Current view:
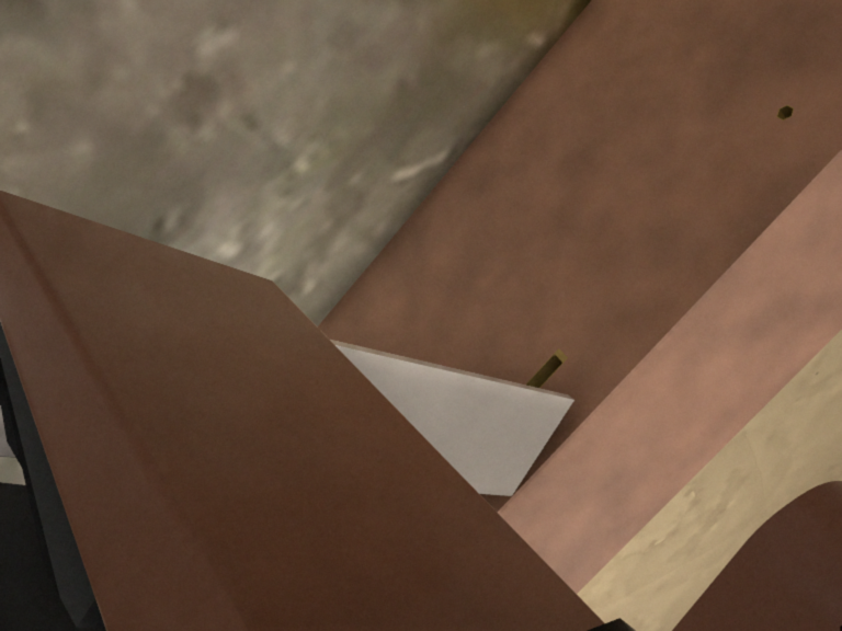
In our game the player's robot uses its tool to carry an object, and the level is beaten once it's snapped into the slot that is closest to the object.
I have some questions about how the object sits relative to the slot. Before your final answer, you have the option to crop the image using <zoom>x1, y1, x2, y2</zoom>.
<zoom>330, 171, 790, 631</zoom>
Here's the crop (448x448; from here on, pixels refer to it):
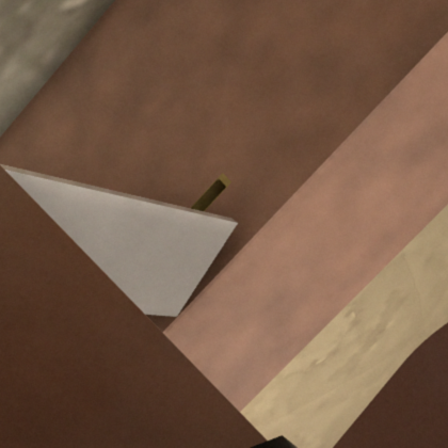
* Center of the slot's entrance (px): x=183, y=224
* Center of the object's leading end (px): x=205, y=268
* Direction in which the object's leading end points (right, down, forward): [0.65, 0.21, 0.73]
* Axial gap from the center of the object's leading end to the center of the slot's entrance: 7.0 mm
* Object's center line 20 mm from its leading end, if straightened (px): x=129, y=232
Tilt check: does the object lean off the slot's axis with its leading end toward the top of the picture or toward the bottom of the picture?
Up
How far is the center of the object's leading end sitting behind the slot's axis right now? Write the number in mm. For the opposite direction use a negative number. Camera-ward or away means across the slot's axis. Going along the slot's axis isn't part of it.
-13.4
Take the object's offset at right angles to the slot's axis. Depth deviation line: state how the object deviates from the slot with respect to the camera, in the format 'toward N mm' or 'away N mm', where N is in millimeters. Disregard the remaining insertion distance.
toward 13.4 mm
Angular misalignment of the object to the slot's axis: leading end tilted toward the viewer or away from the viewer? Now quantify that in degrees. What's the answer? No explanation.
Away, 3°
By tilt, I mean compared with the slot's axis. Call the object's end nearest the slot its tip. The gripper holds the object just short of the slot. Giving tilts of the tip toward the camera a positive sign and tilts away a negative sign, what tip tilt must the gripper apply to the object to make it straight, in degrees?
+3°
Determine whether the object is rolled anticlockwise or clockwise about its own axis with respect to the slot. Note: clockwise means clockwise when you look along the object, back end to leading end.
Anticlockwise
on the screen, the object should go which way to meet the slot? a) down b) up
b
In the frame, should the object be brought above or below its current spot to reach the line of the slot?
Above
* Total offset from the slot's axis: 14.2 mm
